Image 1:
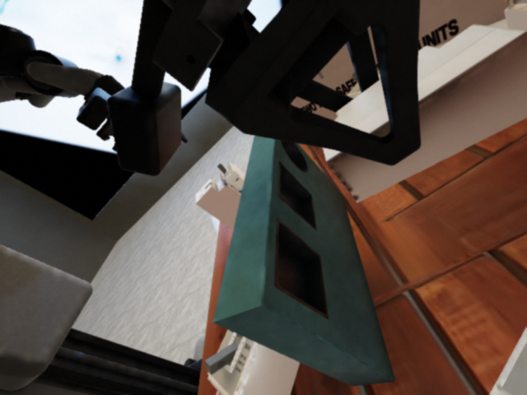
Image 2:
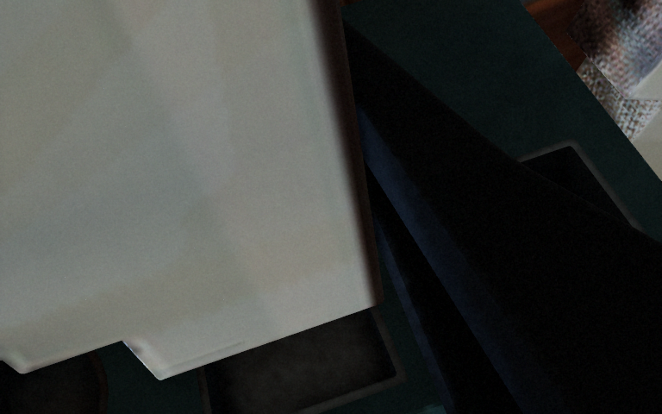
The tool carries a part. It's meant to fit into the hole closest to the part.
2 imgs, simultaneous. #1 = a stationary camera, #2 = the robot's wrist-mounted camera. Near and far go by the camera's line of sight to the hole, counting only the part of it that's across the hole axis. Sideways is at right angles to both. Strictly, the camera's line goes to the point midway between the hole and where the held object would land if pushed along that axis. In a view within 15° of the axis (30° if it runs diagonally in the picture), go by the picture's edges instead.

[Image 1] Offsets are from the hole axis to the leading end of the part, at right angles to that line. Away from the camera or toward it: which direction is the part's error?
Toward the camera.

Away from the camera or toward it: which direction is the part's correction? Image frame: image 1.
Away from the camera.

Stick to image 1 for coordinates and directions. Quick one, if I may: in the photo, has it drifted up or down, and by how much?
Up, 1 mm
